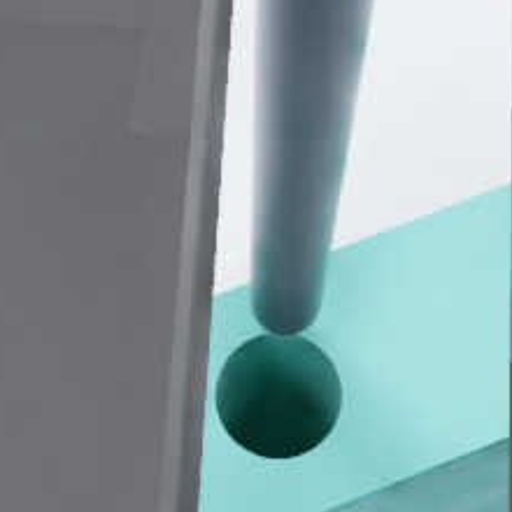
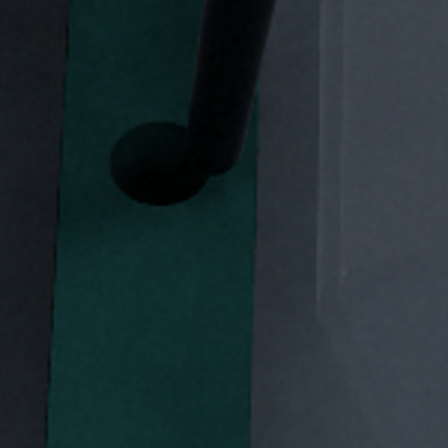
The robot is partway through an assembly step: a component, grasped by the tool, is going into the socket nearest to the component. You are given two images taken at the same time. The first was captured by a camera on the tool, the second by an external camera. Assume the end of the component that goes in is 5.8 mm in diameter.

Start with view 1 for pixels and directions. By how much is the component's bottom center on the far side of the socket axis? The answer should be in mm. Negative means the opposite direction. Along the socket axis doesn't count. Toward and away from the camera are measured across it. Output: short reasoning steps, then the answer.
View 1: bottom at (284, 313), socket at (278, 395)
View 2: bottom at (210, 162), socket at (160, 163)
Let g be the gap along the axis, d the offset away from view 1's camera, and s the offset to the right in view 1
s ≈ -0.3 mm
In view 1 it looks 5.0 mm out along the axis: 0.27 g + 0.96 d = 5.0
In view 2 it looks 0.1 mm out along the axis: 0.57 g - 0.42 d - 0.71 s = 0.1
Solving: g = 3.0 mm, d = 4.4 mm
Answer: 4.4
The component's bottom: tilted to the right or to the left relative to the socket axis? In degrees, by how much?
1 degree right
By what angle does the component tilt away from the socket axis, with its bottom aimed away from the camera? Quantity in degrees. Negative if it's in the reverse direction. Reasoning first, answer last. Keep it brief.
If it were straight, the component would be seen about 17° from end-on
It's seen about 22° from end-on
Its top leans 22 - 17 = 5° further from the camera, so its bottom points nearer to the camera
Answer: -5
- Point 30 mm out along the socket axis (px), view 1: (298, 244)
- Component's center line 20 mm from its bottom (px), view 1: (297, 179)
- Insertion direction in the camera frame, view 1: [-0.07, 0.51, 0.86]
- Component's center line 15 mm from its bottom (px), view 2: (229, 57)
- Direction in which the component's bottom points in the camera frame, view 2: [-0.11, 0.56, 0.82]
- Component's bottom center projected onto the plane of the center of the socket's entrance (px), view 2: (210, 184)
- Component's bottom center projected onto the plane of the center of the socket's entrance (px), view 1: (282, 327)
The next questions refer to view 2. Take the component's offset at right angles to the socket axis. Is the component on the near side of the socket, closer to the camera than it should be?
Yes
